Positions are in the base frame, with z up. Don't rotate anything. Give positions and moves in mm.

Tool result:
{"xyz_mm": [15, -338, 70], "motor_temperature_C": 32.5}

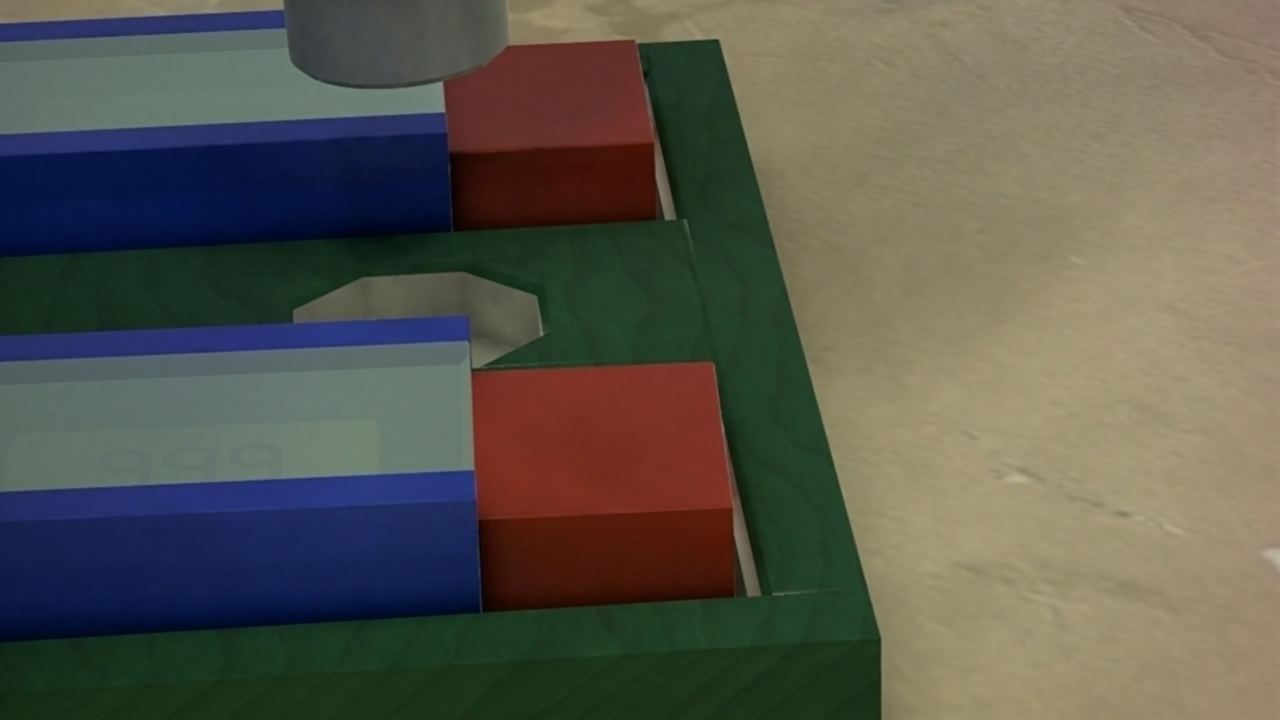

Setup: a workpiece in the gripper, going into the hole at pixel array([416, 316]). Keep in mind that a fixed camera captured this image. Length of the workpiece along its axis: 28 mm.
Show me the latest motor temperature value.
32.5 C
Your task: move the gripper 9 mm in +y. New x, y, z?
[15, -329, 70]
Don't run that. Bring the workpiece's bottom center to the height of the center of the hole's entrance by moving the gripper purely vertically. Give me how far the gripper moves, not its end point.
[0, 0, -29]
